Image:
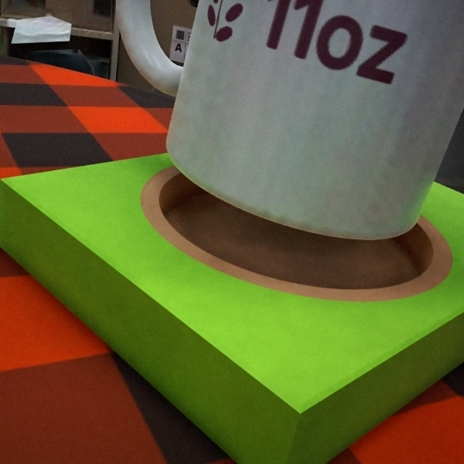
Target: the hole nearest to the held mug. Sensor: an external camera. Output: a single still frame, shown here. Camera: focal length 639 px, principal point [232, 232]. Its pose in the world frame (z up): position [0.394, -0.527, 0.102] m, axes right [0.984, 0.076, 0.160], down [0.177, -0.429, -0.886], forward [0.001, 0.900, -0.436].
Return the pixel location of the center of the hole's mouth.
[295, 215]
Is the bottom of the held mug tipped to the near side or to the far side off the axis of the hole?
Near side
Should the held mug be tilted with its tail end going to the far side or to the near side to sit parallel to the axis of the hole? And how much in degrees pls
3° to the near side
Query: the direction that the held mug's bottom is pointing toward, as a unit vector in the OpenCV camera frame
[-0.26, 0.88, 0.40]
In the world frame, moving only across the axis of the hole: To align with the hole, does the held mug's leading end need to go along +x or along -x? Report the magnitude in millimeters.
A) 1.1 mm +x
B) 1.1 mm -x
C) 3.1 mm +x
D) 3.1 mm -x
C
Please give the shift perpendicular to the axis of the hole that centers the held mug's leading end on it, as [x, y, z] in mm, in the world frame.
[3.1, -11.6, 0.0]
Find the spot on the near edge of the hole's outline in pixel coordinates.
[282, 281]
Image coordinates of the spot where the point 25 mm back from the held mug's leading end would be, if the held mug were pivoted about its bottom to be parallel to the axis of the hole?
[305, 106]
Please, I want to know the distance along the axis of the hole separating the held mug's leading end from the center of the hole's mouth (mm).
6.1
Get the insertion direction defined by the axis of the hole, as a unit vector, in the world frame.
[0.00, 0.00, -1.00]
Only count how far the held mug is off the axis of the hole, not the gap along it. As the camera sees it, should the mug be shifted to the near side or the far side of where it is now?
the near side
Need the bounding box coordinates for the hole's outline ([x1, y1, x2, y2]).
[159, 163, 433, 289]
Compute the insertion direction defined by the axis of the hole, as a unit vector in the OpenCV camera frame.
[-0.16, 0.89, 0.44]
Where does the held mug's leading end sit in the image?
[289, 182]
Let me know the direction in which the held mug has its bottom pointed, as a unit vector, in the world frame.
[-0.10, -0.04, -0.99]
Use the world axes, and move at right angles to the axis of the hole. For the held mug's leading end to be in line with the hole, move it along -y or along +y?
-y
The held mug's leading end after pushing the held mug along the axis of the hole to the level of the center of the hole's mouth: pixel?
[285, 199]
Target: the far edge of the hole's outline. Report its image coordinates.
[304, 170]
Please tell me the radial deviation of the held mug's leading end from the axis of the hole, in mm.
12.0
